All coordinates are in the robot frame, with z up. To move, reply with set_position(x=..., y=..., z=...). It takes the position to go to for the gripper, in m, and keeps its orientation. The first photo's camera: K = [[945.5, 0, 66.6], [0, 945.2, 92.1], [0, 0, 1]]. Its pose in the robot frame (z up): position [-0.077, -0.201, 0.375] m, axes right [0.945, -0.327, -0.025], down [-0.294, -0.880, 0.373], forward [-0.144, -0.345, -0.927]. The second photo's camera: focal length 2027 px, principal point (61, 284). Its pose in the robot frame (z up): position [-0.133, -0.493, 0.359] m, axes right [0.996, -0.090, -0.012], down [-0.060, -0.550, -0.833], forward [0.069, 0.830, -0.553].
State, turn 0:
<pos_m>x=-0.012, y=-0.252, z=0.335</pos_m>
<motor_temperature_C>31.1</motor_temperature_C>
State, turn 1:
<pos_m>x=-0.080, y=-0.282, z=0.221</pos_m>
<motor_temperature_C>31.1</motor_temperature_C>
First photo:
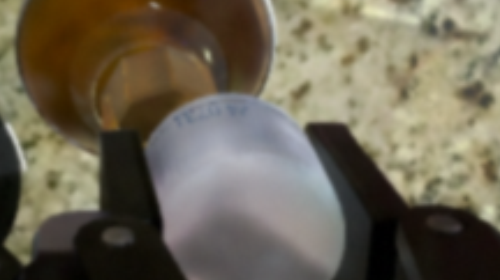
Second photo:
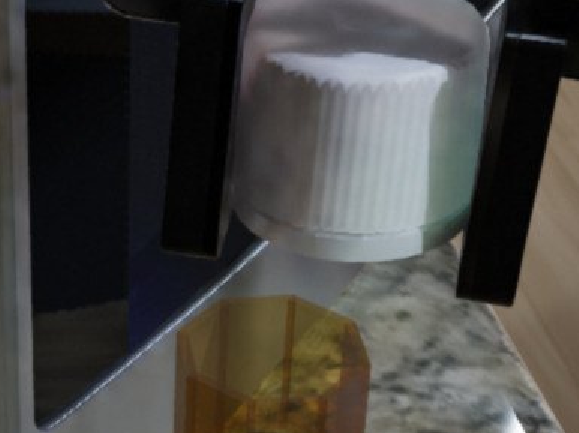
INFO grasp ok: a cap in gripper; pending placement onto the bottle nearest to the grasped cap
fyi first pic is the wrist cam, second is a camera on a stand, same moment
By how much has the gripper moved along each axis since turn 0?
x=-0.068, y=-0.030, z=-0.114
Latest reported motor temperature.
31.1 C
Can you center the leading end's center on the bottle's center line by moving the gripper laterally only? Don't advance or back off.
set_position(x=-0.089, y=-0.283, z=0.221)
